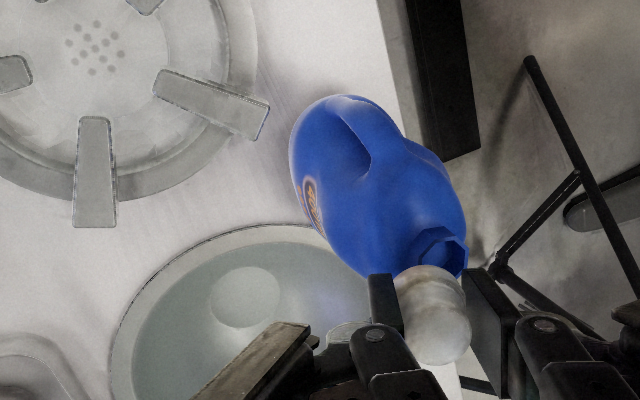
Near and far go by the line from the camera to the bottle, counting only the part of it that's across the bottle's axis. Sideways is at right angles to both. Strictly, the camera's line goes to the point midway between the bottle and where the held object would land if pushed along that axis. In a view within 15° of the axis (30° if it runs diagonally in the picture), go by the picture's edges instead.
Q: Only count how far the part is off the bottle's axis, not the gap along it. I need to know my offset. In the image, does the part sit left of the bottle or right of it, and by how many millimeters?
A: Left of it, 13.1 mm
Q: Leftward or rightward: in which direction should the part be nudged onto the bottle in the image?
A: Rightward
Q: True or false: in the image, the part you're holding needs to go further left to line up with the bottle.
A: False
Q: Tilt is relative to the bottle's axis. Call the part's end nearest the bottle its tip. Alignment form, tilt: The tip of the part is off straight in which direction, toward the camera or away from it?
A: The tip is off straight by 18° away from the camera.
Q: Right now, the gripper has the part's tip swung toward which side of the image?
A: Right
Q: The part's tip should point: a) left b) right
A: a
